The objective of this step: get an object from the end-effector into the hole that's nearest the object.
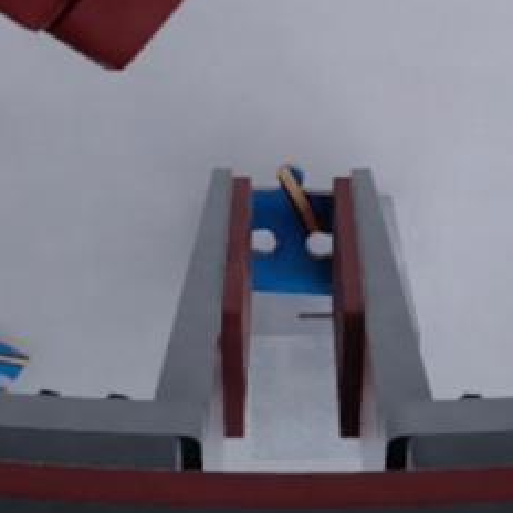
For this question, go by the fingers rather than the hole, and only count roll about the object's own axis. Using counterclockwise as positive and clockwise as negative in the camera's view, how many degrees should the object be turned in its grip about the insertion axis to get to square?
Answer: +7°
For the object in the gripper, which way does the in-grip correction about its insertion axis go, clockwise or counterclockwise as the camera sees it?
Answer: counterclockwise
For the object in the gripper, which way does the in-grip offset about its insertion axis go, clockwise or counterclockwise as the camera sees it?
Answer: clockwise
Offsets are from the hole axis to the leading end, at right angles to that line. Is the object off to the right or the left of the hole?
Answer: It's off to the left.
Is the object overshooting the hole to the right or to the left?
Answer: left
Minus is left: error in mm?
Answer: -8.8 mm
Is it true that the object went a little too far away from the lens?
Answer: No
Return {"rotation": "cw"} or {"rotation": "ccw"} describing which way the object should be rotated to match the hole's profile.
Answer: {"rotation": "ccw"}
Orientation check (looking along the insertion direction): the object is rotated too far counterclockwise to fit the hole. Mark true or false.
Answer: False
